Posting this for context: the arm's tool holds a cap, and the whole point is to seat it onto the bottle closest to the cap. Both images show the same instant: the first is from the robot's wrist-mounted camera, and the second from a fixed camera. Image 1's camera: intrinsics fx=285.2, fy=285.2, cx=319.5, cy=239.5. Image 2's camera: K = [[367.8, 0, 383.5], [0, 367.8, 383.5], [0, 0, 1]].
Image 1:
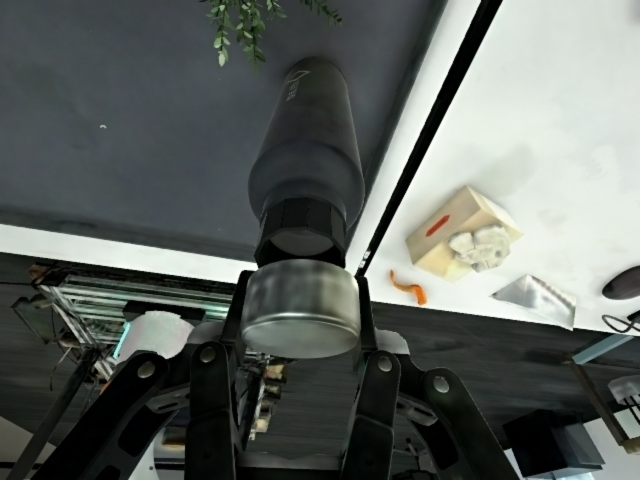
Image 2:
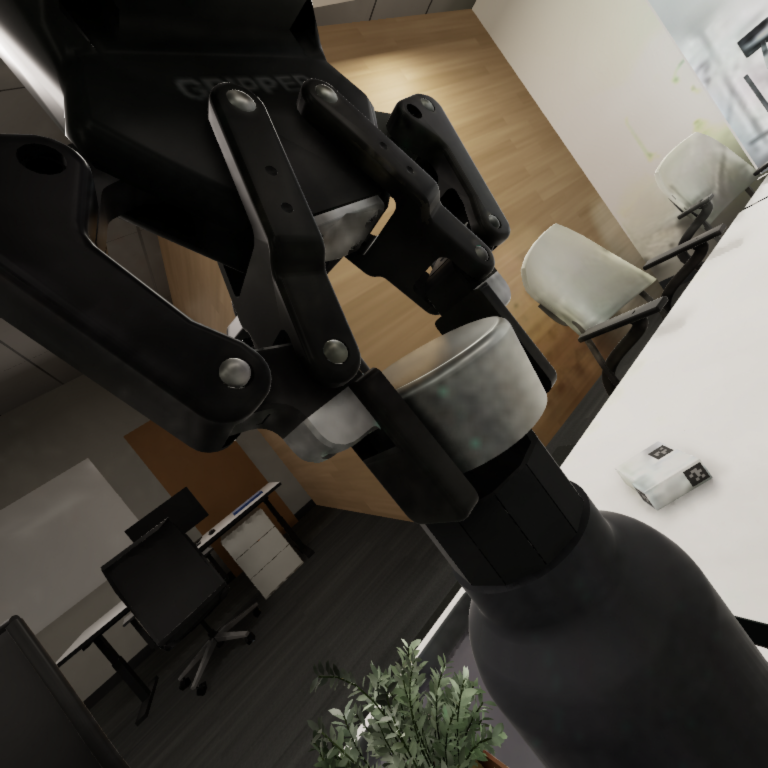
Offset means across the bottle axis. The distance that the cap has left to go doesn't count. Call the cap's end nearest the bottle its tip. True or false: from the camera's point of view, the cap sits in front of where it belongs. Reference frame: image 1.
False
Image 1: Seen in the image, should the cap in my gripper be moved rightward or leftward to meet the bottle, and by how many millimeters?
Leftward, 2.3 mm
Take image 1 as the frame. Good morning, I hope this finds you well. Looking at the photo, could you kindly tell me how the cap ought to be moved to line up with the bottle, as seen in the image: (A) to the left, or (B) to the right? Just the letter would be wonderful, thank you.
A
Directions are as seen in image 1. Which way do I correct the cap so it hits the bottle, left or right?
left
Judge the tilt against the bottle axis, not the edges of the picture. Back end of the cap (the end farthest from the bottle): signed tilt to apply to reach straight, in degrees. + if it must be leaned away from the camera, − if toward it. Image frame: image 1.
-9°
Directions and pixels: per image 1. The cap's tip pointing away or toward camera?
toward
